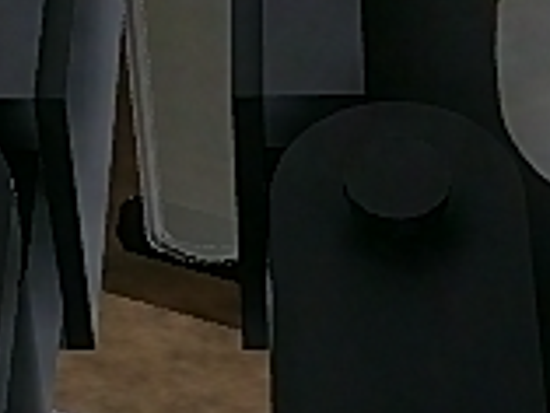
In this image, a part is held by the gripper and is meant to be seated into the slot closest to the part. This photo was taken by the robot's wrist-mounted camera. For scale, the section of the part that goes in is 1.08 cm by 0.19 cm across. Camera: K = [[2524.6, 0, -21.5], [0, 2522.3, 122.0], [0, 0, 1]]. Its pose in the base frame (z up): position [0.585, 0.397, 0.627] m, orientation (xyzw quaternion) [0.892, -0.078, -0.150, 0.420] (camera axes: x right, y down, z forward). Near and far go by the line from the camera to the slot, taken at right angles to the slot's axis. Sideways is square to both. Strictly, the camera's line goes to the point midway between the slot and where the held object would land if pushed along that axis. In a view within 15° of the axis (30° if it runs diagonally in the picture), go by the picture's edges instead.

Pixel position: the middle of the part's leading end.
[213, 258]
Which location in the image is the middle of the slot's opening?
[201, 241]
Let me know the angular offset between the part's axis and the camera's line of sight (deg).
26.9 degrees
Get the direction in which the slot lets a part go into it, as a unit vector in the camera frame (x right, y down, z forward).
[-0.23, 0.56, 0.80]
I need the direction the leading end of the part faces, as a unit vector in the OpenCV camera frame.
[0.11, 0.50, 0.86]
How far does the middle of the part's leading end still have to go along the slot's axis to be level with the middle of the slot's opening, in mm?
2.7 mm
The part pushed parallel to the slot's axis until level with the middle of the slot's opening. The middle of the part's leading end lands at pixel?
[203, 275]
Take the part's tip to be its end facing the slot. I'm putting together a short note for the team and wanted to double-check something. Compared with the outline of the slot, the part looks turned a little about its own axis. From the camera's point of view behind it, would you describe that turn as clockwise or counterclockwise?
Counterclockwise
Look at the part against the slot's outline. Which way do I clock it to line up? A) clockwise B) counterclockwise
A
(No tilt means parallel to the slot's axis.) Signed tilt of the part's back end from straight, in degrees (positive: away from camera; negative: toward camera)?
-14.0°
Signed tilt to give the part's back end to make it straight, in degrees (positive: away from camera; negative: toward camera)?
+14.0°
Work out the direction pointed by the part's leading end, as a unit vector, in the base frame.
[-0.19, -0.97, -0.16]
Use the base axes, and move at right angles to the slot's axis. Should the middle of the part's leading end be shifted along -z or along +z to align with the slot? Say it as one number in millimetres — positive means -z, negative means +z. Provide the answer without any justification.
3.4
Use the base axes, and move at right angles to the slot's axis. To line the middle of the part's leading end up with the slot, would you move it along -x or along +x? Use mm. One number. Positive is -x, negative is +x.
0.6
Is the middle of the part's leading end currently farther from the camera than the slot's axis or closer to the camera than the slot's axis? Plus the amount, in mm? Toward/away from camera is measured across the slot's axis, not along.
Closer, 3.1 mm
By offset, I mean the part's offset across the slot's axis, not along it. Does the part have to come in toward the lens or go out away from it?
out
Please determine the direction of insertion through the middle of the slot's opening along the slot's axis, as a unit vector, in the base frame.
[-0.49, -0.87, 0.00]
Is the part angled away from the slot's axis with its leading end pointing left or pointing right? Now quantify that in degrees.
Right, 14.7 degrees
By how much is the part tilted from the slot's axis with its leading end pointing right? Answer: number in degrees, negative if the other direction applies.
14.7
